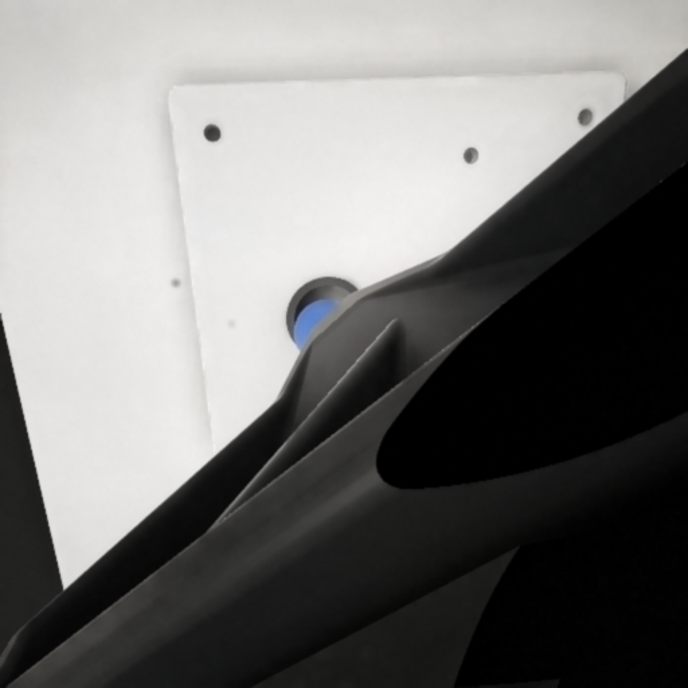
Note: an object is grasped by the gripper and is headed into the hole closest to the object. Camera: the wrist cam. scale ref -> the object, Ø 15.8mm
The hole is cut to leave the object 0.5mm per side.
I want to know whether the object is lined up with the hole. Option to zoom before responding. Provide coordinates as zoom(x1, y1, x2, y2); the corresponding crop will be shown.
zoom(240, 270, 390, 420)
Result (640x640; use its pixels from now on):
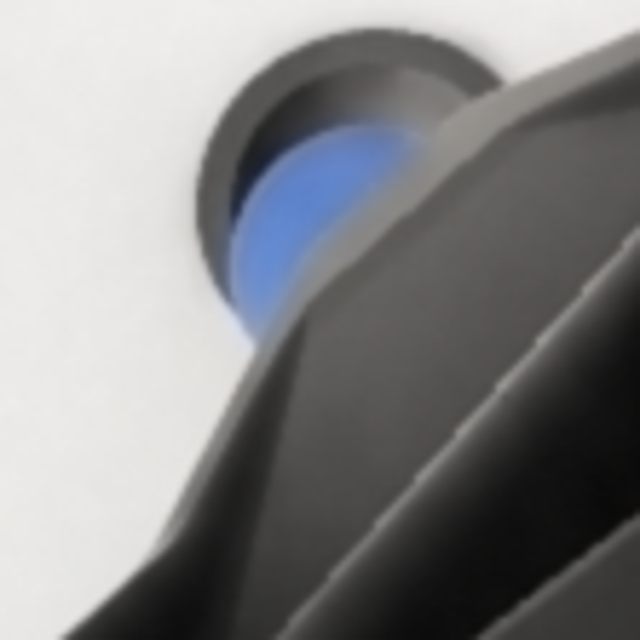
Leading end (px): (363,261)
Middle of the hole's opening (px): (375,206)
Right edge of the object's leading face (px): (495,253)
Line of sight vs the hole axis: 13°
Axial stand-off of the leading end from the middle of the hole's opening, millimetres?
Hard to tell from nearly end-on: roughly 3 to 18 mm. A side view would help.
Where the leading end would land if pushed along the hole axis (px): (352,235)
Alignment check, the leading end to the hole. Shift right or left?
Right
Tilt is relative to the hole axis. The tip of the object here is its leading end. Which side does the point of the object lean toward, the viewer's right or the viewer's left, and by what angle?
The viewer's left, 11°
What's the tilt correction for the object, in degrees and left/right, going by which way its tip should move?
11° right
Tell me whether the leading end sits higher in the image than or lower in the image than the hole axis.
Lower
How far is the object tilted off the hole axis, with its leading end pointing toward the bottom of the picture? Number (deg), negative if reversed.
4
